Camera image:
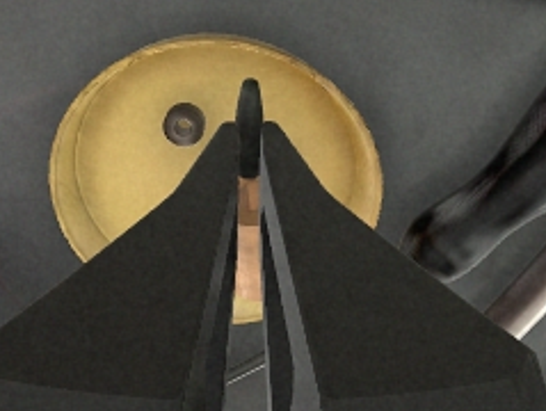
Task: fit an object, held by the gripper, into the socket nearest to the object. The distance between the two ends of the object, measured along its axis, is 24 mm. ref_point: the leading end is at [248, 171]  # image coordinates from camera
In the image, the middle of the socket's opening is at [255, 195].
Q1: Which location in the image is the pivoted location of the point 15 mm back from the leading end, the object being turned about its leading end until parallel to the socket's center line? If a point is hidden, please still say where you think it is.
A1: [241, 111]
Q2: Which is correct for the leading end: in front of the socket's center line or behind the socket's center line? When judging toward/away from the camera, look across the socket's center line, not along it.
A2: in front
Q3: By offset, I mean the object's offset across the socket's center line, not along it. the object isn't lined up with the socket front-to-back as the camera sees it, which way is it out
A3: forward, toward the camera
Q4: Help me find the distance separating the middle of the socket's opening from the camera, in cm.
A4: 13.2 cm
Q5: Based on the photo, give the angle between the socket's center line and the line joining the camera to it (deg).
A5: 46
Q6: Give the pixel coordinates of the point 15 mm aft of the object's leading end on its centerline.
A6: [249, 118]
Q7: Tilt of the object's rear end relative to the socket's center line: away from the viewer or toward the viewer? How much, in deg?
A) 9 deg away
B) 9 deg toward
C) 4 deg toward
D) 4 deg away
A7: B
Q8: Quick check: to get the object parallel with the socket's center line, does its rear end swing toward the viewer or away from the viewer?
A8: away
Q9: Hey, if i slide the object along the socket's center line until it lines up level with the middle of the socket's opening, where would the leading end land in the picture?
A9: [253, 206]
